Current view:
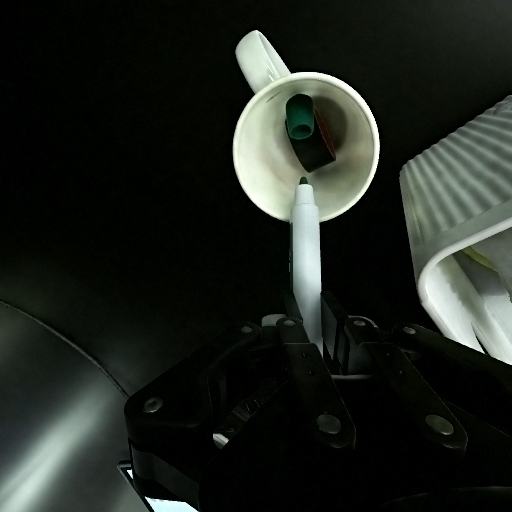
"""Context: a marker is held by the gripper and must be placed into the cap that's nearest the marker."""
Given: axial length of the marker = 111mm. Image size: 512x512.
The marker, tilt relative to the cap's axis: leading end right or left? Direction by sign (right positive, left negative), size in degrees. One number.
0.7

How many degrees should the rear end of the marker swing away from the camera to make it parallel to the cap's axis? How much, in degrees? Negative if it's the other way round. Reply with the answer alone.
-3.8
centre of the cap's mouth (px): (301, 132)
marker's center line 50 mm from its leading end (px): (304, 254)
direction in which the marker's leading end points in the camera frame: [0.02, -0.98, 0.22]
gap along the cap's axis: 35 mm
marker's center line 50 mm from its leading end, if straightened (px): (305, 253)
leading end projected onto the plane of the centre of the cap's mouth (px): (302, 131)
